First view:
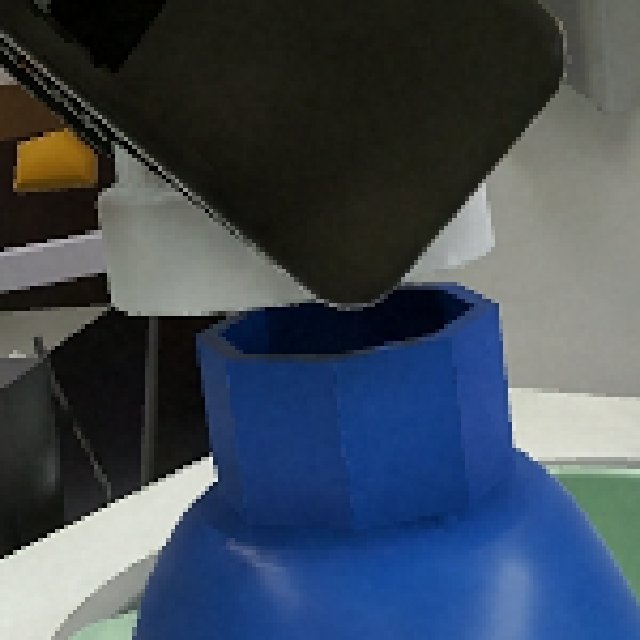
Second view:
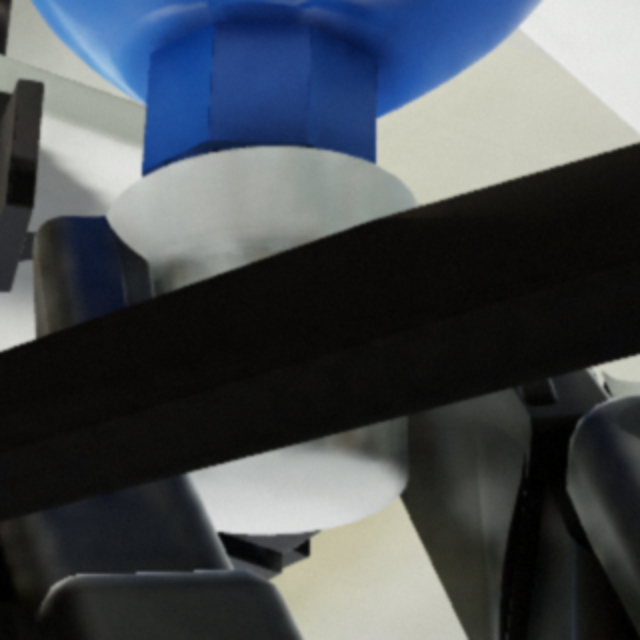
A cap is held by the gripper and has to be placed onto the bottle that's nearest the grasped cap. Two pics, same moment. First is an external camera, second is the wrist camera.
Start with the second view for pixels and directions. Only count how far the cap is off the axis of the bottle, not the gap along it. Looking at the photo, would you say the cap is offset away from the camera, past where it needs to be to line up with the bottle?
No
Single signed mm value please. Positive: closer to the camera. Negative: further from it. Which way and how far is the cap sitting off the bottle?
2
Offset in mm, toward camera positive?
2 mm
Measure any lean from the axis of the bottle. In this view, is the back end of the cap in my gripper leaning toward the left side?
No
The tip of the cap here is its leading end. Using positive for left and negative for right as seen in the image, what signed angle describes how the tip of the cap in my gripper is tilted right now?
6°
